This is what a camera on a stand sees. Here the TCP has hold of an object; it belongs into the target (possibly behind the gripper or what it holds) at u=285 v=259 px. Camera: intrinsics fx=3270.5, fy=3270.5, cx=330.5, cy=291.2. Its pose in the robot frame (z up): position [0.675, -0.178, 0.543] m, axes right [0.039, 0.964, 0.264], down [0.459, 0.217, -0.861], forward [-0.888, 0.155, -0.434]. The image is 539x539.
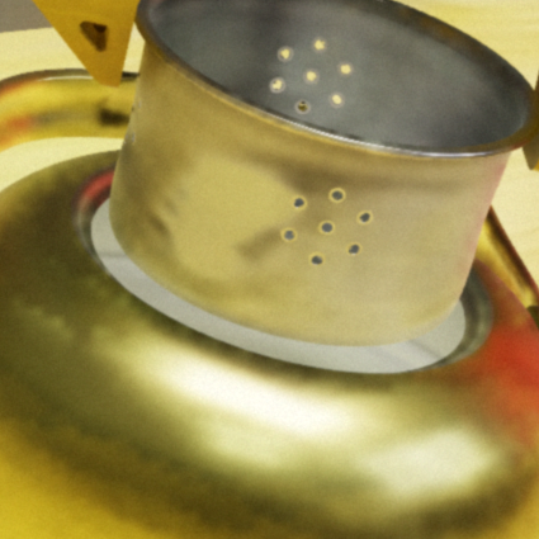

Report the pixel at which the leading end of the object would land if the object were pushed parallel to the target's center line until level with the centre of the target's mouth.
[276, 275]

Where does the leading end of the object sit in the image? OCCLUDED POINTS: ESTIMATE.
[278, 267]

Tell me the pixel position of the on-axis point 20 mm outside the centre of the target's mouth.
[314, 163]

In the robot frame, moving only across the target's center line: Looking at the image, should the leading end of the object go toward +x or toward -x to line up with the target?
-x

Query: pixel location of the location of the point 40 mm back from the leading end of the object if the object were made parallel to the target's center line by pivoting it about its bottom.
[337, 69]

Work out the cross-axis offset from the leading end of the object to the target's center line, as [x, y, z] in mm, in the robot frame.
[-7.5, 2.0, 0.0]

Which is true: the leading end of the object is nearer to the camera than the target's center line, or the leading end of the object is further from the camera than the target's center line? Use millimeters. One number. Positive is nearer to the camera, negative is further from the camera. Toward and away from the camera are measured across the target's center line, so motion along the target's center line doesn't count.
7.7

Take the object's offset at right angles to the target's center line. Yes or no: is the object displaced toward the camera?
Yes

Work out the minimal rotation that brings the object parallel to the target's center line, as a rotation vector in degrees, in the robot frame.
[0, 0, 0]

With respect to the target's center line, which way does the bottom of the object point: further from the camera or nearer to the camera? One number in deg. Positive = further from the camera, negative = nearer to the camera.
0

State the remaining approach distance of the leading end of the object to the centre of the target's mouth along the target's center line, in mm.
1.7 mm

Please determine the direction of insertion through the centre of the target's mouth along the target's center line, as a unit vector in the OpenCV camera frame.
[-0.26, 0.86, 0.43]

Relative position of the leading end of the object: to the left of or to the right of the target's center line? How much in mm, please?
Left, 0.8 mm

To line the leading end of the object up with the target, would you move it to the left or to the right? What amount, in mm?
Right, 0.8 mm

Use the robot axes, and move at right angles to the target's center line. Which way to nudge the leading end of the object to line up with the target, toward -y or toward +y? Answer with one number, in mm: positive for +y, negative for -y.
2.0

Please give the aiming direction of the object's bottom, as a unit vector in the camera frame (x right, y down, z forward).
[-0.26, 0.86, 0.43]

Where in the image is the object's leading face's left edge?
[117, 220]
